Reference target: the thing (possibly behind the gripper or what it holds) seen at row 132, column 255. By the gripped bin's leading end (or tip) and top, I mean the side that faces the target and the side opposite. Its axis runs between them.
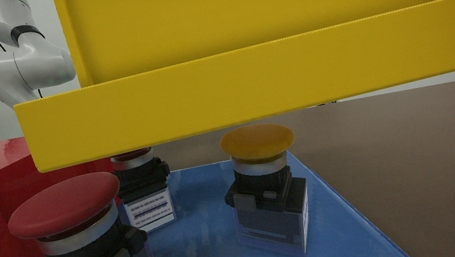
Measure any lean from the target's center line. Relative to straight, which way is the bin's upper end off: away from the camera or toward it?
Its upper end is off away from the camera.

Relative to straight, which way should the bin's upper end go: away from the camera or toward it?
Its upper end should go toward the camera.

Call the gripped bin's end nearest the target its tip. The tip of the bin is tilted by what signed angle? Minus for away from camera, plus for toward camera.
+9°

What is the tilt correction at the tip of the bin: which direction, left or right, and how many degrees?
Left, 5°

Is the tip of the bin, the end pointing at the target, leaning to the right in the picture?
Yes

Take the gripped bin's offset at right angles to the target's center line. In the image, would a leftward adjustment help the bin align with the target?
No

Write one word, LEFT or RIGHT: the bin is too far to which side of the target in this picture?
LEFT

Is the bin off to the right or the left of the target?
It's off to the left.
